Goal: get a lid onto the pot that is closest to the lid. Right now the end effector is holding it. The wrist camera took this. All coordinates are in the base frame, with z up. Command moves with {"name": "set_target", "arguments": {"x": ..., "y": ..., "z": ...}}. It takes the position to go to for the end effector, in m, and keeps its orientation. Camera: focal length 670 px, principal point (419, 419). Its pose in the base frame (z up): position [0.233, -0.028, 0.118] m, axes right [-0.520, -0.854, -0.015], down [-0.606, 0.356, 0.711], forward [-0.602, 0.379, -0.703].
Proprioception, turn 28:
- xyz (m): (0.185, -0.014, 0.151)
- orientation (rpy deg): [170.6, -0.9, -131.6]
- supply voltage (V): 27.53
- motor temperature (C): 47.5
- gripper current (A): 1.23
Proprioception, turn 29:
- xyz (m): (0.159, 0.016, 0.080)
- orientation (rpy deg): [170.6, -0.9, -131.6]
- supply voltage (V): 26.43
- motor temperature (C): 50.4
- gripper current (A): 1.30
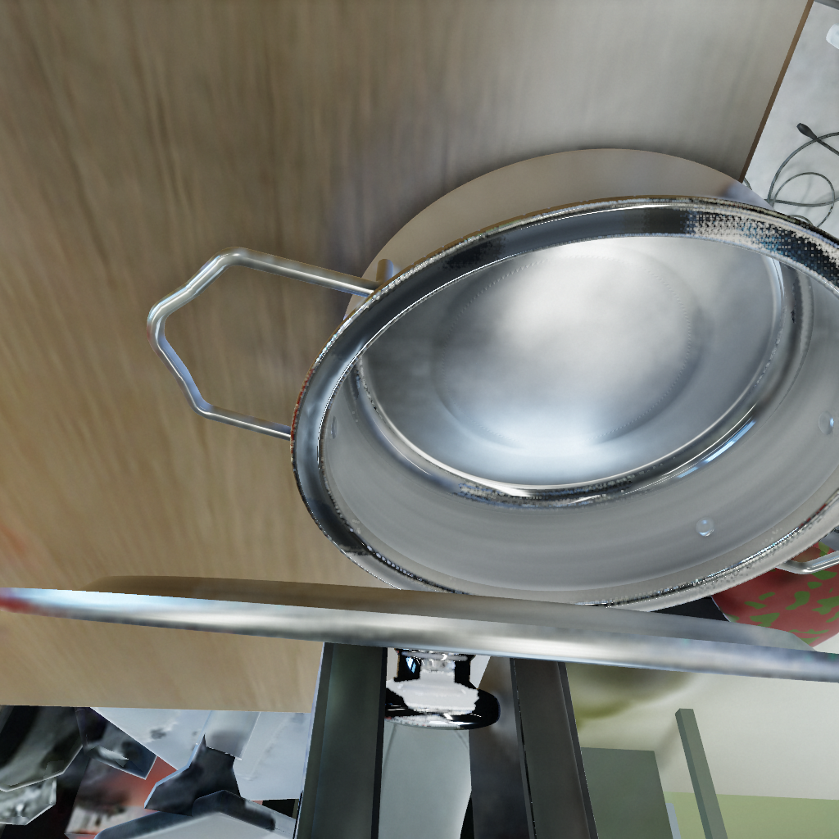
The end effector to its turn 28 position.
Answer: {"name": "set_target", "arguments": {"x": 0.185, "y": -0.014, "z": 0.151}}
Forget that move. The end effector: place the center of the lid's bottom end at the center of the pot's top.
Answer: {"name": "set_target", "arguments": {"x": 0.139, "y": -0.002, "z": 0.050}}
